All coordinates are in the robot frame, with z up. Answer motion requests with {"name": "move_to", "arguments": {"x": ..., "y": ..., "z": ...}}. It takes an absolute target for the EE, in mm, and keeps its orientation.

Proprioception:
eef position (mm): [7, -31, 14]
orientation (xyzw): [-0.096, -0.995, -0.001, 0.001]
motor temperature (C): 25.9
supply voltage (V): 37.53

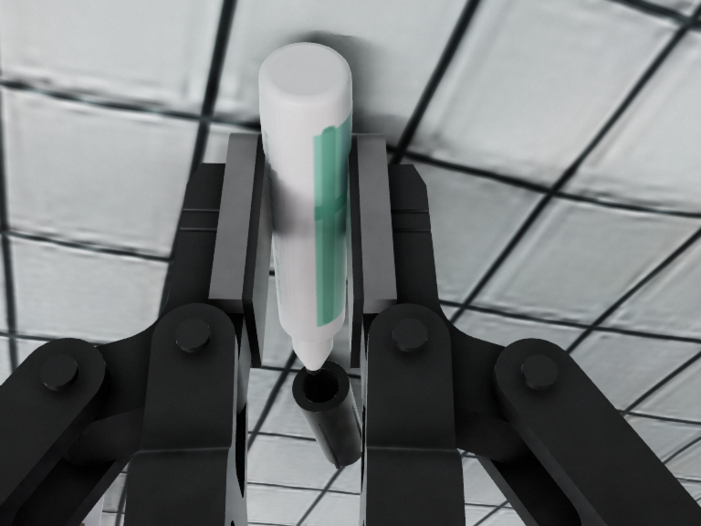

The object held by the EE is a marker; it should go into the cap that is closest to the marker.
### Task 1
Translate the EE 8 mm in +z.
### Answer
{"name": "move_to", "arguments": {"x": 7, "y": -31, "z": 22}}
